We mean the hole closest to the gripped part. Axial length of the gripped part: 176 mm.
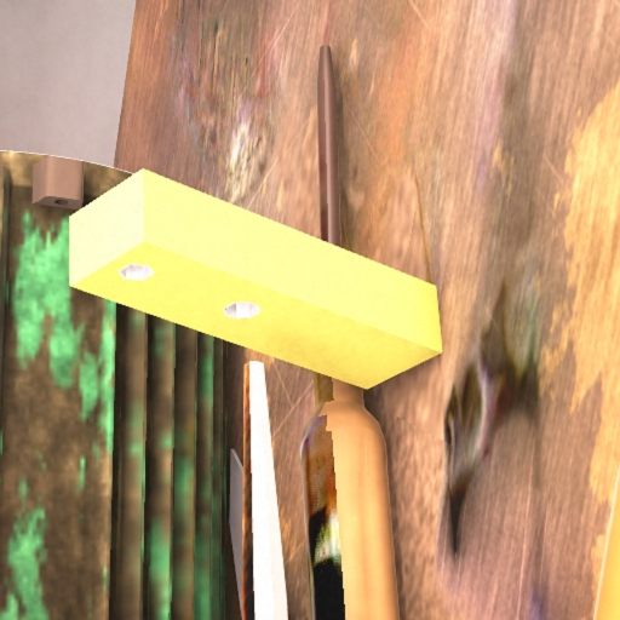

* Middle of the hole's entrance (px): [241, 310]
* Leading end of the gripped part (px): [254, 365]
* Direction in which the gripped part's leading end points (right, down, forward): [-0.05, -0.89, 0.45]
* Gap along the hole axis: 18.2 mm
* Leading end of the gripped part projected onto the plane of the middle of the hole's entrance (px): [251, 309]
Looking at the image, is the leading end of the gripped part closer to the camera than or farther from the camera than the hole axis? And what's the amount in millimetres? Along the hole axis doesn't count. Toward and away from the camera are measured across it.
Closer, 0.5 mm
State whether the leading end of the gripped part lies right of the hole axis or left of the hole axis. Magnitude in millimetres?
Right, 2.9 mm
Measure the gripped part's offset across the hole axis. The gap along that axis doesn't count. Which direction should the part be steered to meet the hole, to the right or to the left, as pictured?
It should be steered to the left.
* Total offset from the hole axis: 2.9 mm
